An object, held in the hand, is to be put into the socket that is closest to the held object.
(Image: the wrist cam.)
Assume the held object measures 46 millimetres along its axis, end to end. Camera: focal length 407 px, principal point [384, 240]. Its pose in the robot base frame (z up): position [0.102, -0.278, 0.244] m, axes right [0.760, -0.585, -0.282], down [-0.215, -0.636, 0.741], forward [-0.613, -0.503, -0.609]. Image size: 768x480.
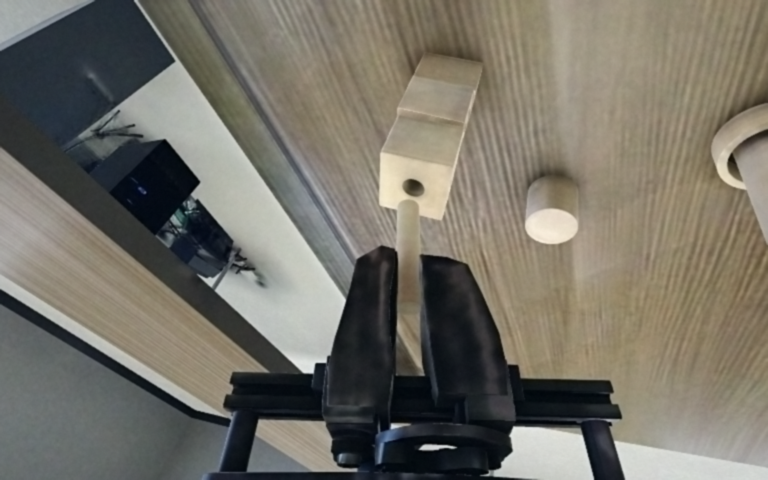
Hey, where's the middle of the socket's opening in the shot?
[413, 188]
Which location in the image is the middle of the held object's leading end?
[408, 206]
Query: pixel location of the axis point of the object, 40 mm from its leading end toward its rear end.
[408, 291]
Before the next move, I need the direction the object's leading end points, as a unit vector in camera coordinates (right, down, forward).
[0.03, -0.76, 0.65]
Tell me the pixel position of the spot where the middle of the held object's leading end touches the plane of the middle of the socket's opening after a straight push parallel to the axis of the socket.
[414, 187]
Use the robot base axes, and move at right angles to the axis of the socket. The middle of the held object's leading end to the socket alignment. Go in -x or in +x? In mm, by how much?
-x, 0.7 mm
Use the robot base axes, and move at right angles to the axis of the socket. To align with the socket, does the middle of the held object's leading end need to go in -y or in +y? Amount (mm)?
+y, 0.1 mm
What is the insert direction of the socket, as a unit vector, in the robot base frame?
[0.00, 0.00, -1.00]
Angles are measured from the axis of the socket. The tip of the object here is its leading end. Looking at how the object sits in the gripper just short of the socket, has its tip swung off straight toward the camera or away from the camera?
Its tip has swung 4° away from the camera.
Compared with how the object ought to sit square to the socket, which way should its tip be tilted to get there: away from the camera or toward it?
Toward it
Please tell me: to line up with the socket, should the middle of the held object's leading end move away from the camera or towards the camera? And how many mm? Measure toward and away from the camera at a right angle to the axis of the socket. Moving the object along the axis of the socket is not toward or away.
Away, 0.5 mm
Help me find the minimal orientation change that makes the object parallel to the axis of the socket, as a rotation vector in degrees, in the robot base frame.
[-8, -12, 0]
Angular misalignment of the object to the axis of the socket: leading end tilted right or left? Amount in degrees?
Left, 14 deg
